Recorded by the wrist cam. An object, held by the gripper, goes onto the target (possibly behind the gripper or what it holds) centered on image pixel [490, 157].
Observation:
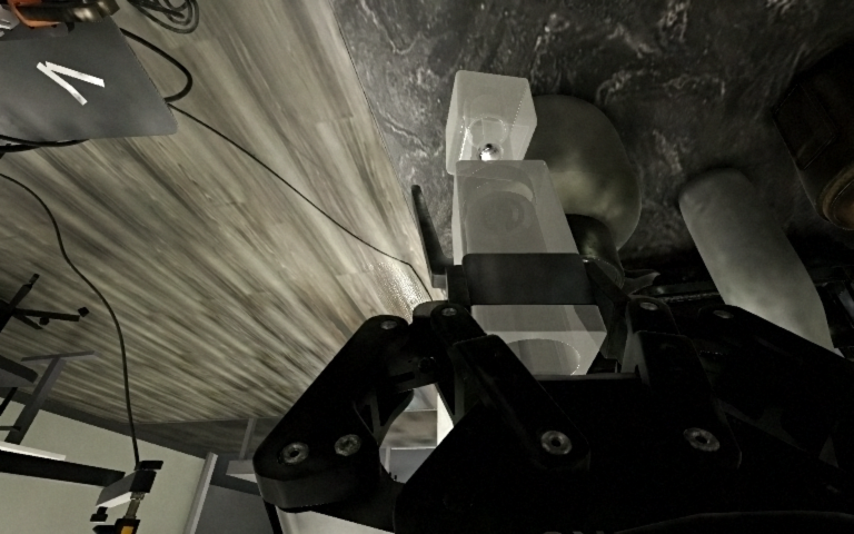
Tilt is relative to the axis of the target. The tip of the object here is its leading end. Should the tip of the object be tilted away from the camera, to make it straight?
No

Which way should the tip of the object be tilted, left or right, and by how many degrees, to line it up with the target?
Right, 3 degrees

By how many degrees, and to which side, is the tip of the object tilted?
3° to the left

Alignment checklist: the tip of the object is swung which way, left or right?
left

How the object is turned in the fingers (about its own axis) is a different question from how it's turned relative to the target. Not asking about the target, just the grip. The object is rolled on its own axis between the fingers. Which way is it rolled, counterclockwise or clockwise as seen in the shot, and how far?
Clockwise, 3°

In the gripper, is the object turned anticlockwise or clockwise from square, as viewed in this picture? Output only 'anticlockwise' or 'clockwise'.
clockwise
